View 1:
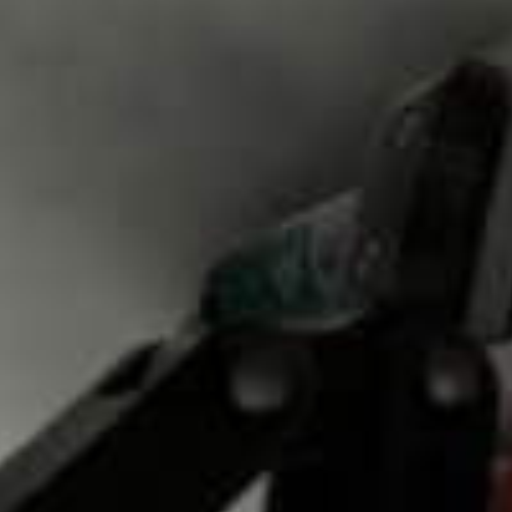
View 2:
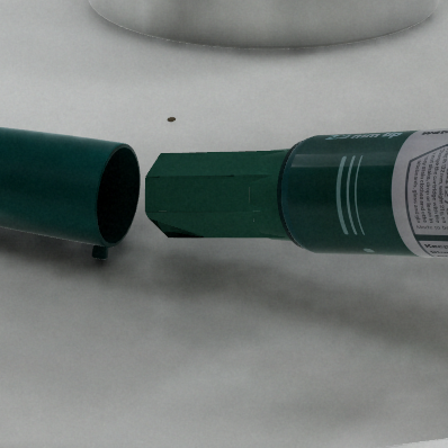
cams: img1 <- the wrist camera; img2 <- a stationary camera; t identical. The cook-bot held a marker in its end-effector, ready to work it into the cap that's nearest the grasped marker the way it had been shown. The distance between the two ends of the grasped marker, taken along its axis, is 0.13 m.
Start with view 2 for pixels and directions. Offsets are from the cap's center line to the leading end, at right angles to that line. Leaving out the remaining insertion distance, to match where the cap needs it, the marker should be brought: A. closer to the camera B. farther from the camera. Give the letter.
A
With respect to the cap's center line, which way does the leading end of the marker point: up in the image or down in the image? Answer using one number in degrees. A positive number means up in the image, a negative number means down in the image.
-8
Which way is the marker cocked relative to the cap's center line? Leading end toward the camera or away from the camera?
away
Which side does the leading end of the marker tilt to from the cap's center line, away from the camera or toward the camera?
away
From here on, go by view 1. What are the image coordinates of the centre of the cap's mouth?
(243, 313)
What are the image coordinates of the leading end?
(239, 292)
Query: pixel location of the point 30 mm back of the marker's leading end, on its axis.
(307, 273)
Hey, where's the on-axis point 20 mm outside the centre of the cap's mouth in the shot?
(276, 276)
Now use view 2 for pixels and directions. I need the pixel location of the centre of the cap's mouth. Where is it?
(117, 195)
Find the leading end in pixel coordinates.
(170, 195)
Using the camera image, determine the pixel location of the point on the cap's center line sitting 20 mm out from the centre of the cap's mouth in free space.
(222, 213)
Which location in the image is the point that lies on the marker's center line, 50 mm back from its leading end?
(418, 193)
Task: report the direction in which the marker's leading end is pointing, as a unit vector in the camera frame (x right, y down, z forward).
[-0.77, 0.03, 0.63]
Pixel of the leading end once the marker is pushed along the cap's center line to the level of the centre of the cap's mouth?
(126, 188)
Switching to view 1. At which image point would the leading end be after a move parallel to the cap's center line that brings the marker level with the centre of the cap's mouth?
(226, 307)
